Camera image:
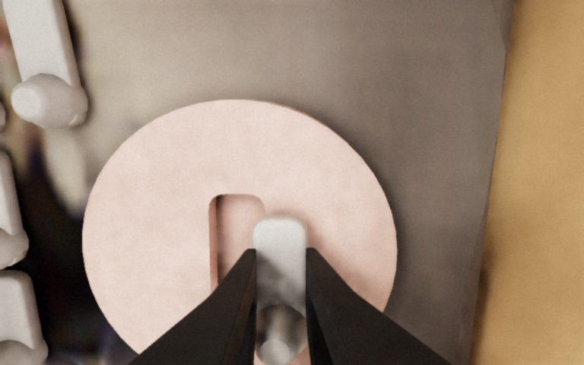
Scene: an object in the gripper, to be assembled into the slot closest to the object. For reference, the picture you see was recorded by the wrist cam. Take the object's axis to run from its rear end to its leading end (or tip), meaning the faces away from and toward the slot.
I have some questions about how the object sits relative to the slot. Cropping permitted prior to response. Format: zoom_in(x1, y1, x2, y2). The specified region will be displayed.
zoom_in(170, 125, 410, 365)
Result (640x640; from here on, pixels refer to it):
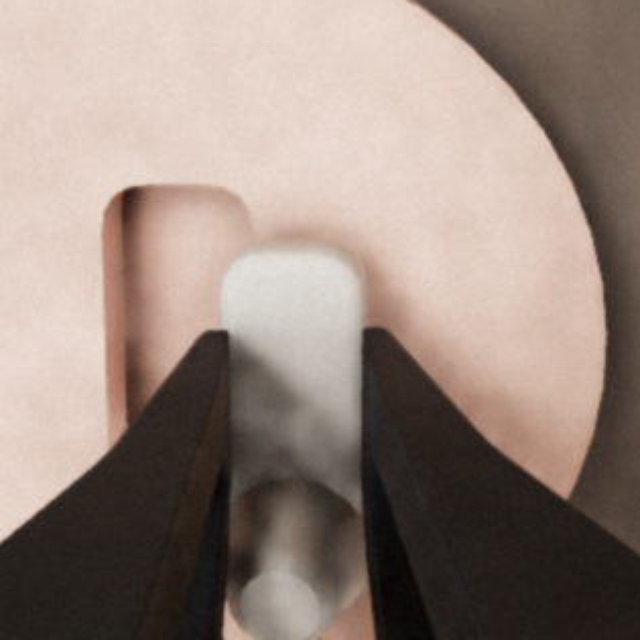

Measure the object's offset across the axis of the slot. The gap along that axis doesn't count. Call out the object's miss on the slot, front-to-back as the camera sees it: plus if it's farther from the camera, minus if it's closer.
+0.6 mm

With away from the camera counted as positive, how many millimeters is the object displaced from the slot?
0.6 mm

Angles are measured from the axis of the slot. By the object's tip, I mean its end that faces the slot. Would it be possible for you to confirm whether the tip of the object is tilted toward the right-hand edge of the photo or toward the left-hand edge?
It is tilted toward the right-hand edge.
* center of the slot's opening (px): (183, 363)
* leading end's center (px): (300, 413)
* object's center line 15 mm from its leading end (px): (282, 474)
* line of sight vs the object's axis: 26.8°
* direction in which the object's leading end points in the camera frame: [0.11, -0.18, 0.98]
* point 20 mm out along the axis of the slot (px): (155, 443)
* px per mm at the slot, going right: 7.7

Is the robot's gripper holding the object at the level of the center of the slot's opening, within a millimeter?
no
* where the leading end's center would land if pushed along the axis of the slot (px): (302, 392)
